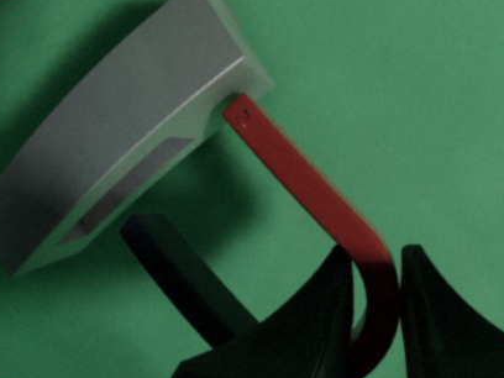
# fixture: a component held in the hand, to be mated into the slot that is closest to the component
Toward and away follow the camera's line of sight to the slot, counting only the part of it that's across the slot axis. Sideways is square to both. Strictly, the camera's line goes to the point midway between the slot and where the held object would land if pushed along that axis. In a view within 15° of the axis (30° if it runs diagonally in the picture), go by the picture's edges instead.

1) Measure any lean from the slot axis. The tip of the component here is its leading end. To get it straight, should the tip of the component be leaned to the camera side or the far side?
Lean it 10° to the camera side.
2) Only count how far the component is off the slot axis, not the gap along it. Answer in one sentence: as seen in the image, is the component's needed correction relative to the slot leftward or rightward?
Its needed correction is leftward.
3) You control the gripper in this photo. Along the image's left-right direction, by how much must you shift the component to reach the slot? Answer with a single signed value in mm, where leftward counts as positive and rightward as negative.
+23.5 mm
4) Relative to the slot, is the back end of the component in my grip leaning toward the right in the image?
Yes
